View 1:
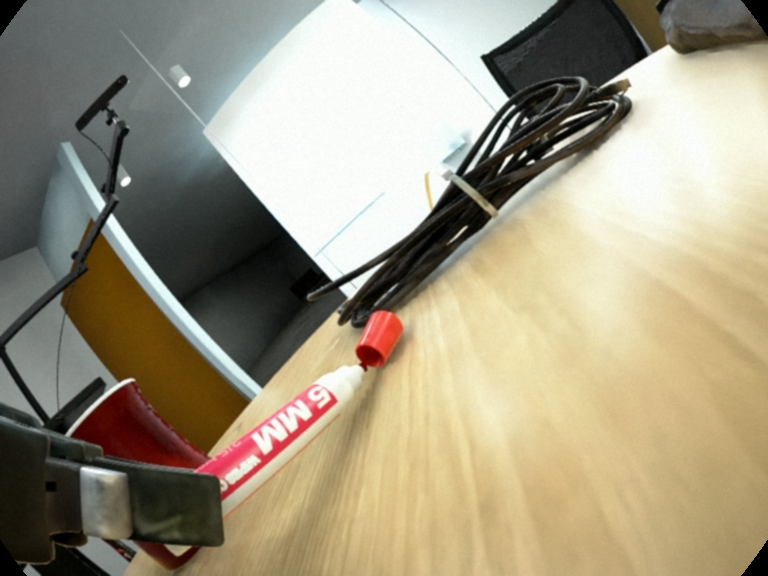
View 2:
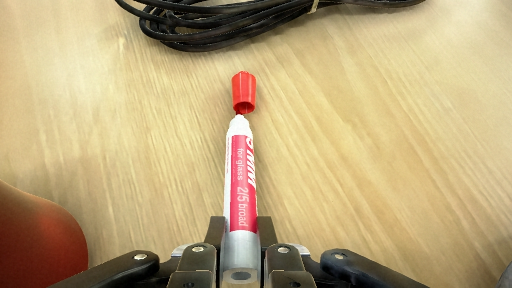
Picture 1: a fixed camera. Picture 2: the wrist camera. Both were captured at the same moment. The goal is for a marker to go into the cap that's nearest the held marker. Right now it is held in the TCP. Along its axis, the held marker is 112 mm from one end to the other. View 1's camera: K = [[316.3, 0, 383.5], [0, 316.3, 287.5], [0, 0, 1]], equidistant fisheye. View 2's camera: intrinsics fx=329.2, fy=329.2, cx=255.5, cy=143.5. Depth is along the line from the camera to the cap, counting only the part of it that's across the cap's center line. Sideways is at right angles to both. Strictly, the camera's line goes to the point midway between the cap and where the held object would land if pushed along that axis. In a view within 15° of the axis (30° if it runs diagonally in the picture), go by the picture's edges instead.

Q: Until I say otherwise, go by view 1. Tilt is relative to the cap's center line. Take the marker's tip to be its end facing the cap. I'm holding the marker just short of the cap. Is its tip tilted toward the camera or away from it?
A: Away from the camera.
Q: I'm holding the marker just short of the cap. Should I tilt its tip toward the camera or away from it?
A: Toward the camera.
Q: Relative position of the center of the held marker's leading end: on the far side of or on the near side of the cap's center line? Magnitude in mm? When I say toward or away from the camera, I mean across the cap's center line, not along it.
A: 4 mm to the far side
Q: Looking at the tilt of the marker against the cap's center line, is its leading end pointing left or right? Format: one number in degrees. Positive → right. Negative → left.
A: 14.3
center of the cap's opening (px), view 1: (369, 356)
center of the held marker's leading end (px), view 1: (365, 363)
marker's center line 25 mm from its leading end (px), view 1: (331, 392)
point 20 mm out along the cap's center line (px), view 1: (351, 388)
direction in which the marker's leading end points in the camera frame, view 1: [0.52, -0.32, 0.79]
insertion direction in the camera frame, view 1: [0.35, -0.53, 0.77]
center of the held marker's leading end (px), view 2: (238, 111)
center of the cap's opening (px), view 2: (244, 107)
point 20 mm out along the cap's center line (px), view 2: (244, 133)
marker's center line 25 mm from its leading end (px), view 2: (238, 137)
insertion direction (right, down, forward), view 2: [-0.03, -0.87, 0.48]
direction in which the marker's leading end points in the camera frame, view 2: [-0.04, -0.71, 0.70]
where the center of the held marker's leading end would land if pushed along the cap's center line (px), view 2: (238, 109)
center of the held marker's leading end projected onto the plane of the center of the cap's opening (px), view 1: (366, 361)
